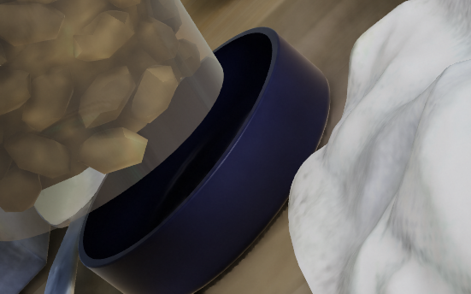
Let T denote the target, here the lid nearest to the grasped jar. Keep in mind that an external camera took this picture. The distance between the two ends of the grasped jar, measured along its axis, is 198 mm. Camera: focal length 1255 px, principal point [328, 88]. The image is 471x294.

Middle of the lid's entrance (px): [175, 141]
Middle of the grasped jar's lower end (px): [101, 144]
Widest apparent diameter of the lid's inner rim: 285 px
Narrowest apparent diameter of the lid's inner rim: 81 px
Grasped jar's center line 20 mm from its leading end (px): [47, 70]
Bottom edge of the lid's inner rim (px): [85, 254]
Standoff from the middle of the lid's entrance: 14 mm
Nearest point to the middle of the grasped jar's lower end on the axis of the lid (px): [128, 104]
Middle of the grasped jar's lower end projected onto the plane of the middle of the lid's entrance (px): [150, 182]

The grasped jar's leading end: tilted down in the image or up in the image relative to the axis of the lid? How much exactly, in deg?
Down, 15 degrees

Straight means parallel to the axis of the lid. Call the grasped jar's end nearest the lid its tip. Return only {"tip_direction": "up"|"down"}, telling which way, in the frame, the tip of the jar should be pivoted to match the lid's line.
{"tip_direction": "up"}

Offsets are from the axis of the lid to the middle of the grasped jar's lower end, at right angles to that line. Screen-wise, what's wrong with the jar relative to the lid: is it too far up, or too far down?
It's too far down on the screen.

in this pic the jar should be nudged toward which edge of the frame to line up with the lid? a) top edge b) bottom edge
a

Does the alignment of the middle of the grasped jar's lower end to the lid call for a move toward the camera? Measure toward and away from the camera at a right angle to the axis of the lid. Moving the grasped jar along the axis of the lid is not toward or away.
No

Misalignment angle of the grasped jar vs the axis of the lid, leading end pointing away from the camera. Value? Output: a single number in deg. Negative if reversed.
5

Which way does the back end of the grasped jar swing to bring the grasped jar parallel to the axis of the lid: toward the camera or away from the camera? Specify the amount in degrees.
Away, 5 degrees
